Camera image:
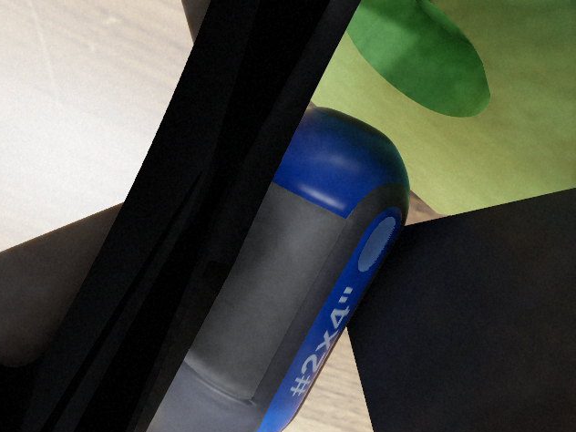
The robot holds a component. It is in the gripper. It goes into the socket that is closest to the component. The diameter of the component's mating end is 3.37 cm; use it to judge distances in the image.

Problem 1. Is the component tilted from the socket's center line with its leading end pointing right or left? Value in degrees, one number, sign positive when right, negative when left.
-14
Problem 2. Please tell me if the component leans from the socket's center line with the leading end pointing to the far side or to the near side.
Near side
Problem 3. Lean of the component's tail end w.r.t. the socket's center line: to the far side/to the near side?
Far side
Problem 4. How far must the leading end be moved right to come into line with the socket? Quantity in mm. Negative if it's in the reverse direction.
-1.5
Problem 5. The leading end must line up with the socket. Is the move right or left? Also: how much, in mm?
1.5 mm left
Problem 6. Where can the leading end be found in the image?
(358, 120)
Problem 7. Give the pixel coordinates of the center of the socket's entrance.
(407, 52)
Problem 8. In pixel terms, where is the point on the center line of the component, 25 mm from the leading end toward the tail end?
(298, 234)
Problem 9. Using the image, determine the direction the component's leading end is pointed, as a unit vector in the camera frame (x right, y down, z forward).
[0.45, -0.88, -0.18]
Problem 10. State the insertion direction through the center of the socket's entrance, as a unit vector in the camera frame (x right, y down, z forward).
[0.66, -0.75, -0.03]
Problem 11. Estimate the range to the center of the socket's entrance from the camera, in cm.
9.0 cm
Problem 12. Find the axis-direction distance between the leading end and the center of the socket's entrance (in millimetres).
15.6
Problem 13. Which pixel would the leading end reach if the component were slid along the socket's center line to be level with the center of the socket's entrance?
(413, 57)
